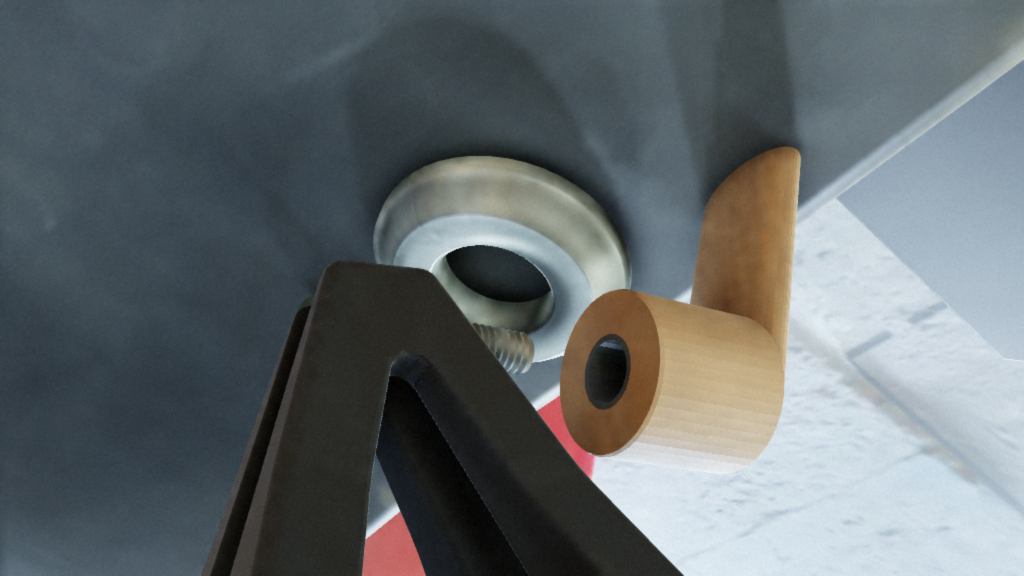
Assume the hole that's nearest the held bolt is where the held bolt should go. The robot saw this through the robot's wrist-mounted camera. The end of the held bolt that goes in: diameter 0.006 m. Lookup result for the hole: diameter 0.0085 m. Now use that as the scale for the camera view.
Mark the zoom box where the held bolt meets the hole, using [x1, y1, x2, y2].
[460, 220, 660, 420]
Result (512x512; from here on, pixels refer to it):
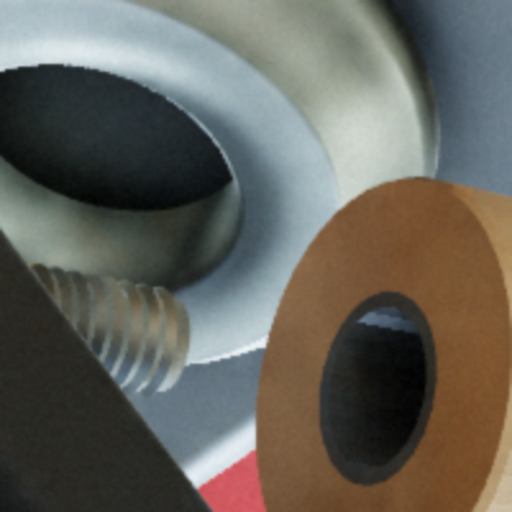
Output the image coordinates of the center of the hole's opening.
(376, 388)
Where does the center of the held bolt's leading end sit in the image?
(168, 345)
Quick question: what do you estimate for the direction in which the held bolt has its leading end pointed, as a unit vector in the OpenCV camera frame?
[0.88, 0.19, 0.43]
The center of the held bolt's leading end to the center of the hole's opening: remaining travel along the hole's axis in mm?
8.3 mm
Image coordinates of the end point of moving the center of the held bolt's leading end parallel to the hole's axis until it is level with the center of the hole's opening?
(296, 369)
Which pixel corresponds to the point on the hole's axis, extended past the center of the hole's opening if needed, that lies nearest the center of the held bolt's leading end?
(245, 363)
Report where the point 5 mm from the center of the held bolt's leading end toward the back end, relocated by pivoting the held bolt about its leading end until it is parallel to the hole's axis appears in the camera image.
(88, 330)
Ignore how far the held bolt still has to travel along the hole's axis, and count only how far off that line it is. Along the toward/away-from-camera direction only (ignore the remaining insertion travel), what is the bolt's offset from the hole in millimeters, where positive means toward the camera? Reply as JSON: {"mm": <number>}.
{"mm": -7.7}
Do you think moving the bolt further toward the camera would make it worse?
No
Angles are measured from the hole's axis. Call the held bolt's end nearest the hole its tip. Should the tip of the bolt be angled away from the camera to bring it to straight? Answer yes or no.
yes
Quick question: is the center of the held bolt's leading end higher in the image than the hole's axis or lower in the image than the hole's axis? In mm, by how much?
higher, 0.2 mm
